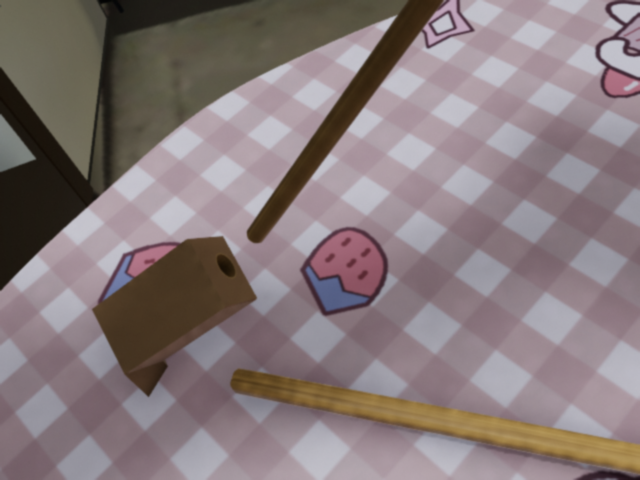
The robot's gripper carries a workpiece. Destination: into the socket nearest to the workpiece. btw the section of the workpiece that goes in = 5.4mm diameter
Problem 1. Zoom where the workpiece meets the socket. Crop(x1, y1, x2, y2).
crop(120, 120, 330, 330)
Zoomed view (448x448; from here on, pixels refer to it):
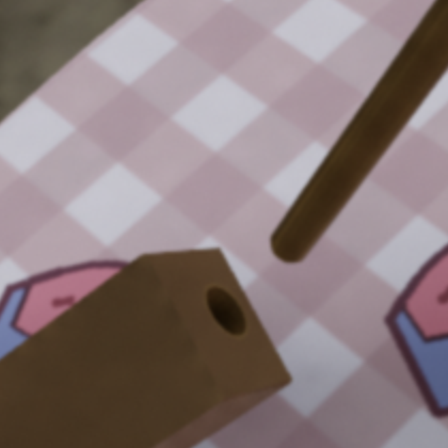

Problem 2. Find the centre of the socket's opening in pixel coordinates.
[226, 310]

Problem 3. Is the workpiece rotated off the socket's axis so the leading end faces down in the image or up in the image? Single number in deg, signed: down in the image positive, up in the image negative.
16

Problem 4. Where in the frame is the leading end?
[283, 252]

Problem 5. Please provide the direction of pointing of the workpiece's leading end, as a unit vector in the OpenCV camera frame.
[-0.54, 0.68, 0.50]

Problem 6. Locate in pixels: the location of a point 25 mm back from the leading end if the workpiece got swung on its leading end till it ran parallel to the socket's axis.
[441, 141]

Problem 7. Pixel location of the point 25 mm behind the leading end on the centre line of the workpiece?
[390, 105]

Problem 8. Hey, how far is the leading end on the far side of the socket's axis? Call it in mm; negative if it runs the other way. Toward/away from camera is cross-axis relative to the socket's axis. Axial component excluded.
-7

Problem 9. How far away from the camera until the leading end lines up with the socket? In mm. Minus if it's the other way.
7

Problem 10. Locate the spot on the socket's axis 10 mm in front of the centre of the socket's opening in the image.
[282, 271]

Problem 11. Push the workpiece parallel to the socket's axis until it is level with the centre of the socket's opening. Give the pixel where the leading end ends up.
[196, 314]

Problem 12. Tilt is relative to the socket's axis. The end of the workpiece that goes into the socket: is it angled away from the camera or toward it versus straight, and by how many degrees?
Away from the camera, 9°

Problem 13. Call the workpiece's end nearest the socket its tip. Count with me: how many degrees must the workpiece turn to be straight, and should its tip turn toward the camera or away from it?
9 degrees, toward the camera.

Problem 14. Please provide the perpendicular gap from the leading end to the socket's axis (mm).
7 mm
